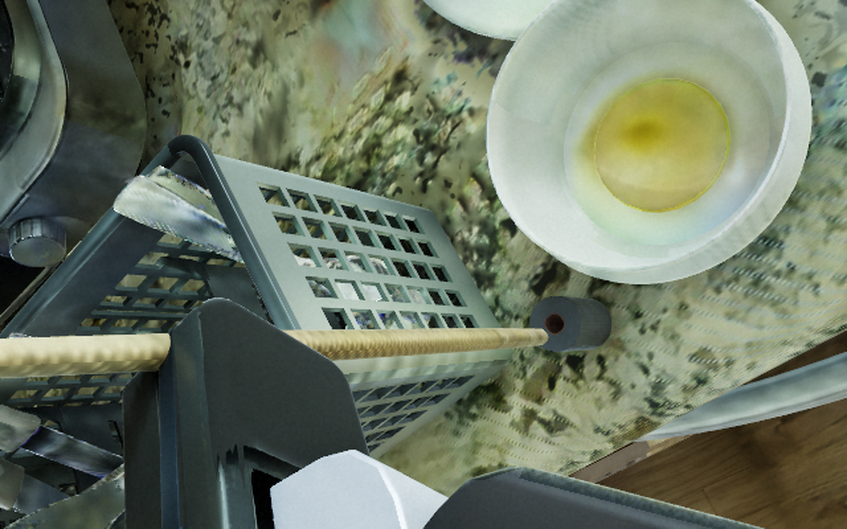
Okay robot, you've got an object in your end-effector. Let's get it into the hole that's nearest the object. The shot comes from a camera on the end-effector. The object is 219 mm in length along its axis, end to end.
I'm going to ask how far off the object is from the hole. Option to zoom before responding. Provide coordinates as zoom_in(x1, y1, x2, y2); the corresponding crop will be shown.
zoom_in(460, 240, 630, 410)
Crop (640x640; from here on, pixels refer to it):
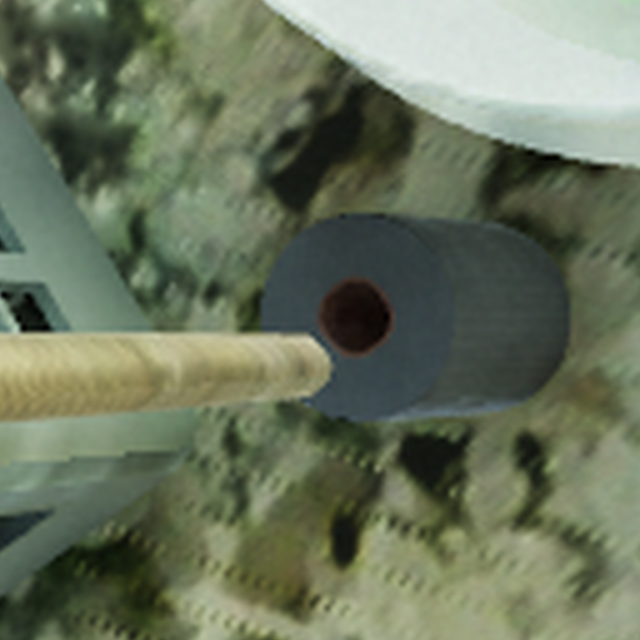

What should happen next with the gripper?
Swing the object's rear end 12.6 degrees further from the camera, pivoting on its leading end. Shift the object 5 mm toward the top of the picture and 8 mm further from the camera. Then slide it straight in.

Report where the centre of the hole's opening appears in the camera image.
(355, 317)

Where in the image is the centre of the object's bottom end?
(302, 366)

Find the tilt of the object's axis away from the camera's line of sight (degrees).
11.4

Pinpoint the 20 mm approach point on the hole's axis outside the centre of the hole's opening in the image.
(271, 317)

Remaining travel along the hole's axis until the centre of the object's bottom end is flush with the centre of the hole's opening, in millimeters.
30 mm

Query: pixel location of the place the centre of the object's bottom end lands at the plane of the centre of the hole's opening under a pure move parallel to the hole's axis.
(429, 362)
